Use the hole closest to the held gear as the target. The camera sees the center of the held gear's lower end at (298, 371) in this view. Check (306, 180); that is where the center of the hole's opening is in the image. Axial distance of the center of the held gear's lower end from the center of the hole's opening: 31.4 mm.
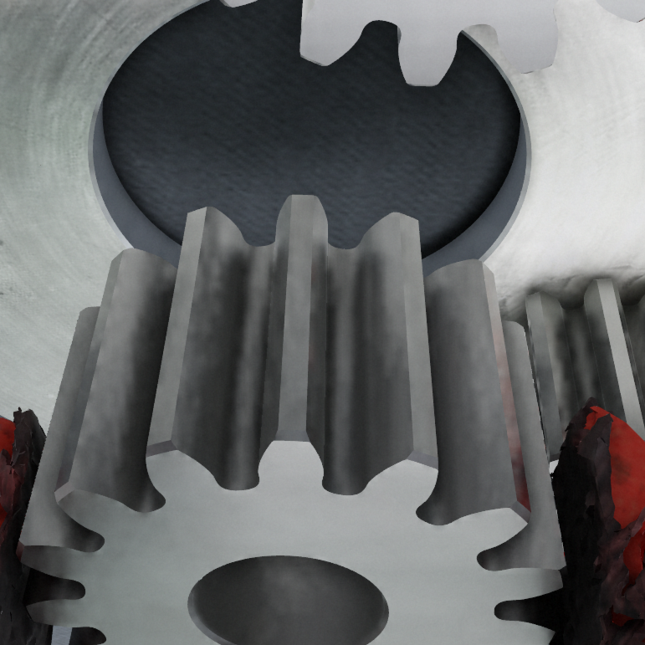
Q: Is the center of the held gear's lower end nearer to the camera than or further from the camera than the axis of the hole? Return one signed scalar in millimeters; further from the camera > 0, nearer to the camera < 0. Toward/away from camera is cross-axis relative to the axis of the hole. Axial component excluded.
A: -3.3

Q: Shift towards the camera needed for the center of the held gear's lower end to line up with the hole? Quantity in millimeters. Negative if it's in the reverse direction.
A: -3.3

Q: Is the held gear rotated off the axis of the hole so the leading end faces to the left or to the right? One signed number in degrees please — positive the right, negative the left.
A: 0

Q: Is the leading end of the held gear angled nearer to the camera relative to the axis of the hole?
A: No

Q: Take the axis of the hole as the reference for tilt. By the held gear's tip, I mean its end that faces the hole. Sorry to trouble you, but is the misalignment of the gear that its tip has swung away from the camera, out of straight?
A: Yes

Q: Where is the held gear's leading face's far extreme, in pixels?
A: (291, 504)

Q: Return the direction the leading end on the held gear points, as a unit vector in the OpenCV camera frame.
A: [0.06, -0.70, 0.71]

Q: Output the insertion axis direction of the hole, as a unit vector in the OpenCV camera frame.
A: [0.06, -0.76, 0.65]

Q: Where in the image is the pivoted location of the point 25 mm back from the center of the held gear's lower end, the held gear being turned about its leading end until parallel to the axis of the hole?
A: (286, 617)
